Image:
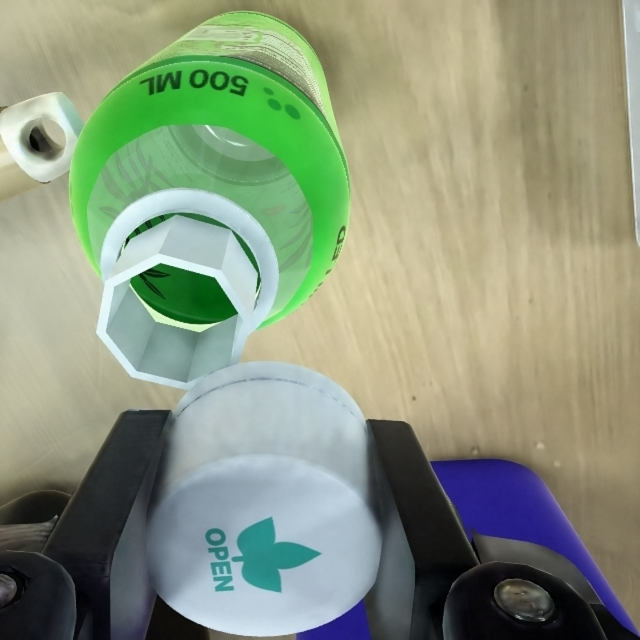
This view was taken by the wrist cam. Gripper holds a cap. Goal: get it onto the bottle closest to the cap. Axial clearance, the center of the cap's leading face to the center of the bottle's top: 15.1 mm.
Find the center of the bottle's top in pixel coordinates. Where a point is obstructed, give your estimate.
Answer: x=173, y=325
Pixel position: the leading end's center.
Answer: x=268, y=446
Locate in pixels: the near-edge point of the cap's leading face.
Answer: x=288, y=361
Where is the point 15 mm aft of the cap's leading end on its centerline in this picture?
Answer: x=264, y=522
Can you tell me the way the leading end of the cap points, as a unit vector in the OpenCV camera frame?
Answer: [-0.03, -0.46, 0.89]
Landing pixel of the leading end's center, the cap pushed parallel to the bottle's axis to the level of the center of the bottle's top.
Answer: x=272, y=387
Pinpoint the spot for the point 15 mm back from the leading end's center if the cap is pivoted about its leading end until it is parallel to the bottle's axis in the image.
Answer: x=264, y=524
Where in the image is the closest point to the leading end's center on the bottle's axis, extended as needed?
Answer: x=155, y=380
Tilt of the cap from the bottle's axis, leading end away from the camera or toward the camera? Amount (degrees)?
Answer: Away, 1°
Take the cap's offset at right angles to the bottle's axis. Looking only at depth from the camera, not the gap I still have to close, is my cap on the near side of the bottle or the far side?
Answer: It's on the far side.
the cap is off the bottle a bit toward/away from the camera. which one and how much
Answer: away, 9 mm
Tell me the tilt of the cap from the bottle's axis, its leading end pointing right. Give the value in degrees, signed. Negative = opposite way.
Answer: 0
